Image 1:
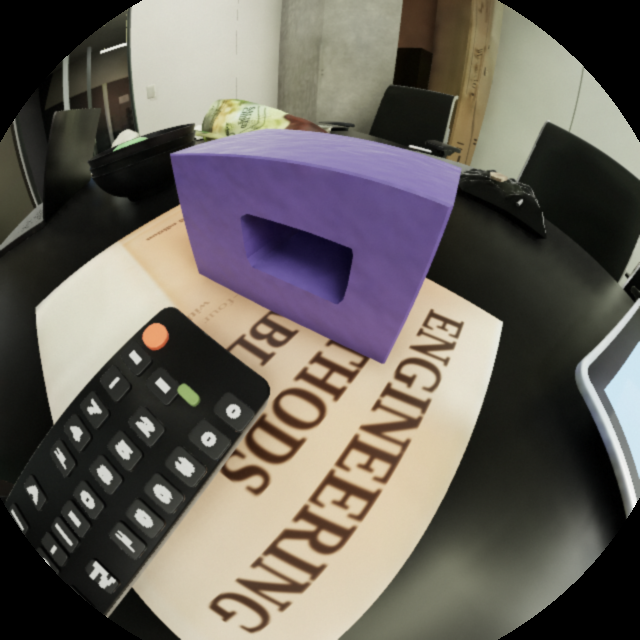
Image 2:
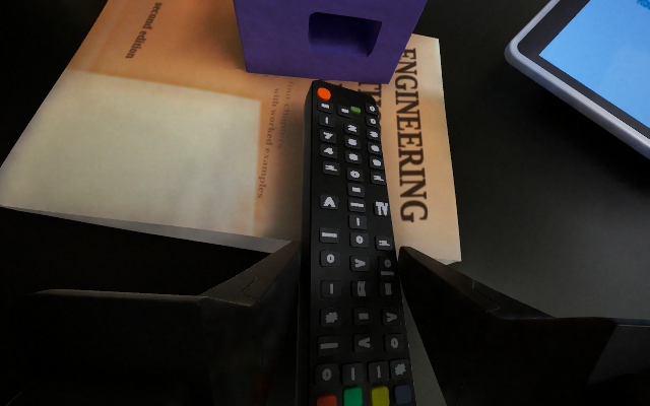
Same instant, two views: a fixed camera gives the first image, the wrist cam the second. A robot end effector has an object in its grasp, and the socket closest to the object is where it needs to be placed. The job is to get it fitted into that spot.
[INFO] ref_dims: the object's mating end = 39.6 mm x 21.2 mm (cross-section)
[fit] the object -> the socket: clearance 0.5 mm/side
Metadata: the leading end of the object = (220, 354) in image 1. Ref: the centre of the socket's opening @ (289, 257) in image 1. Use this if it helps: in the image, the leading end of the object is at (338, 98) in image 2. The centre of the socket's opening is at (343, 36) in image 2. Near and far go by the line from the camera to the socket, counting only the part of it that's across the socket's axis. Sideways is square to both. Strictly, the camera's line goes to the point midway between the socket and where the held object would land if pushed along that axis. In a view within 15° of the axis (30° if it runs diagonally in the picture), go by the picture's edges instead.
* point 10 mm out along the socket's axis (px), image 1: (270, 274)
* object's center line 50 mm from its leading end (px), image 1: (111, 483)
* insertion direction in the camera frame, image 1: [0.50, -0.64, 0.59]
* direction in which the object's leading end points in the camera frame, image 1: [0.51, -0.64, 0.57]
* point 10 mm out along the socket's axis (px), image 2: (343, 48)
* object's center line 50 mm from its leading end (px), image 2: (342, 175)
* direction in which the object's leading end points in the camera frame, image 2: [-0.02, -0.94, 0.35]
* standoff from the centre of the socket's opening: 34 mm
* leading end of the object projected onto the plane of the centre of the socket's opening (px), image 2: (336, 57)
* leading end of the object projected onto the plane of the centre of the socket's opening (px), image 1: (287, 287)
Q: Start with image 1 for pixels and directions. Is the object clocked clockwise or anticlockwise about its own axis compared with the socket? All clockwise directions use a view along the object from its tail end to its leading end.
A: clockwise
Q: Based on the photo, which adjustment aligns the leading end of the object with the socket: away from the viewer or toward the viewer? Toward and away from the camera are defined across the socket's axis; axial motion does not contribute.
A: toward
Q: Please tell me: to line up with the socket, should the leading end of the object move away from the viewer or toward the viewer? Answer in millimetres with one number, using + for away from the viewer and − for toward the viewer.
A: -12
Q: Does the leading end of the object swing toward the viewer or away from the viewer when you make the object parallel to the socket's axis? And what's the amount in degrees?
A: away, 1°
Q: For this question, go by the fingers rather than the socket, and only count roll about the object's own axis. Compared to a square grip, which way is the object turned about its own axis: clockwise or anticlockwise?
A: clockwise
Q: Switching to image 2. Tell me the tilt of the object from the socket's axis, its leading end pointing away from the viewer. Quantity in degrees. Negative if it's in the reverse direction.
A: -1
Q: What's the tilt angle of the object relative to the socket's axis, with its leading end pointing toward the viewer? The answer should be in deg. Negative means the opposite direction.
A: 1
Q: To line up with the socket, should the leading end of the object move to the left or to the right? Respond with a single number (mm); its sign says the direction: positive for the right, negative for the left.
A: 5
